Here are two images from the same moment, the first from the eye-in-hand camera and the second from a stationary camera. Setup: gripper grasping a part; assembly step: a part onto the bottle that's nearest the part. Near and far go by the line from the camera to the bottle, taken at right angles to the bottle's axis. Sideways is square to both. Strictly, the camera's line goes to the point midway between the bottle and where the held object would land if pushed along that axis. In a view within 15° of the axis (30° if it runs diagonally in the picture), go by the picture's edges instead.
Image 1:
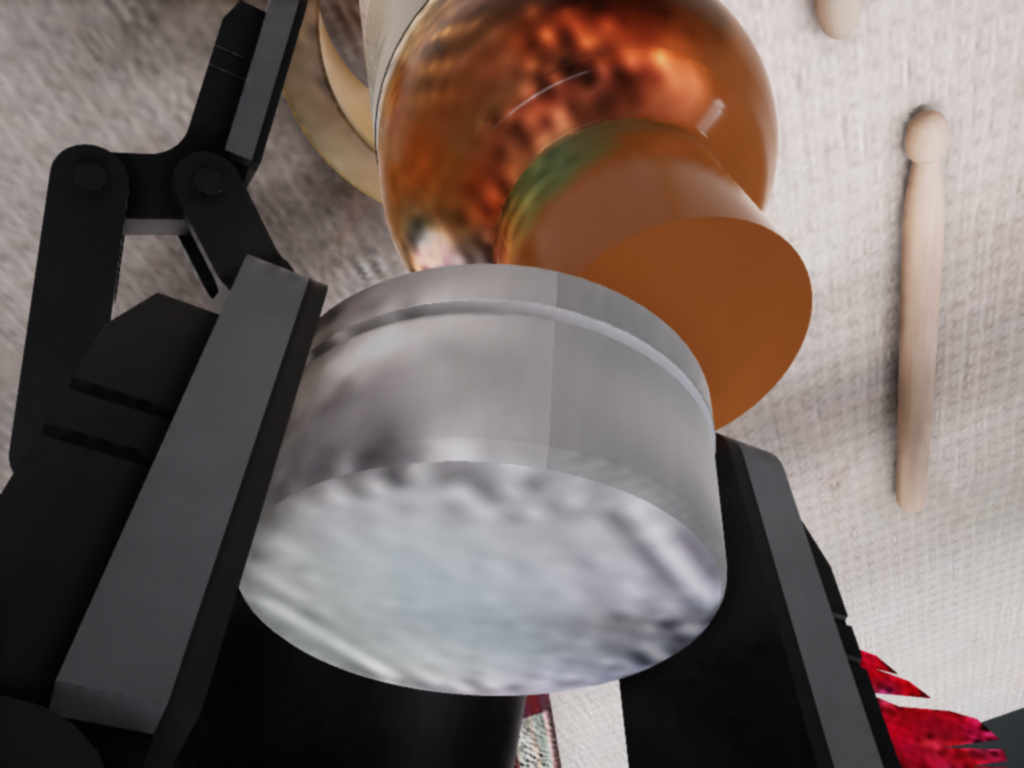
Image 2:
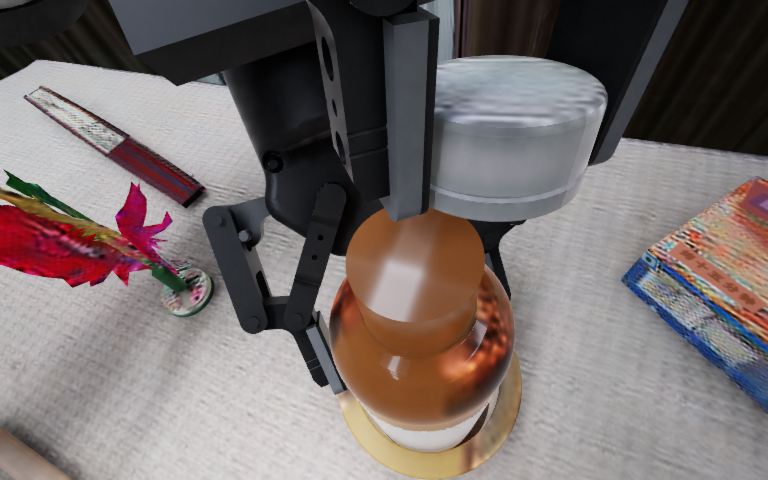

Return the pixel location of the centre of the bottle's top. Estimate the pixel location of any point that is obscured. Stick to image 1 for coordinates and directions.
[674, 348]

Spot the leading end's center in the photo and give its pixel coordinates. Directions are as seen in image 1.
[495, 426]

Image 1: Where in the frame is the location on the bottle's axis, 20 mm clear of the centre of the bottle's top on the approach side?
[748, 471]

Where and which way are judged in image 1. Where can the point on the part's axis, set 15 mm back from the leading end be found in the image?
[487, 565]

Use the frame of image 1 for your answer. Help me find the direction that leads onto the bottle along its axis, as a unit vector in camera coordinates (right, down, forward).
[-0.21, -0.64, 0.74]

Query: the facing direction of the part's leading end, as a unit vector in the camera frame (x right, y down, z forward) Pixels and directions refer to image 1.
[0.03, -0.74, 0.67]

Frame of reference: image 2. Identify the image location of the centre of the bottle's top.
[413, 255]

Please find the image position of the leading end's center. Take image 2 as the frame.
[485, 167]

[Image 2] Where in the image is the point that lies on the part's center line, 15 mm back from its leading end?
[494, 103]

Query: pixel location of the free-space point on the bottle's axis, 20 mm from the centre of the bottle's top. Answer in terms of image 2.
[406, 204]

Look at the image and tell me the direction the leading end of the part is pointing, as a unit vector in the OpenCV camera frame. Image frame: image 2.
[0.06, 0.74, 0.67]

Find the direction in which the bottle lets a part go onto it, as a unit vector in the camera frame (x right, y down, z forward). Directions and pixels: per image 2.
[0.14, 0.54, 0.83]

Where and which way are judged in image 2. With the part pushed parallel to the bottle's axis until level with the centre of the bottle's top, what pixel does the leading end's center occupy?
[481, 200]

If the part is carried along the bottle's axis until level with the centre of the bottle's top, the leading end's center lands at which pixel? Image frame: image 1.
[473, 349]

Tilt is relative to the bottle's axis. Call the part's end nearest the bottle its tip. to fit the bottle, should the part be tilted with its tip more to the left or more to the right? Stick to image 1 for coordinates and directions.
left

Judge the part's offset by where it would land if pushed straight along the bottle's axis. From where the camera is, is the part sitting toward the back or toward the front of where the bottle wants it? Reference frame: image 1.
front

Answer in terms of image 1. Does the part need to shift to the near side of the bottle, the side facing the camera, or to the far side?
far

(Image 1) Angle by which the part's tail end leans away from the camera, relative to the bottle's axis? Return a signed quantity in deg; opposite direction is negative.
1

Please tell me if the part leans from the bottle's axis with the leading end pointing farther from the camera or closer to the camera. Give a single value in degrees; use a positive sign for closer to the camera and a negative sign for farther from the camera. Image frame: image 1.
1

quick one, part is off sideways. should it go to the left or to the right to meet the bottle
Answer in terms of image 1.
to the right

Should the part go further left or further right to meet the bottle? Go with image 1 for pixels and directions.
right
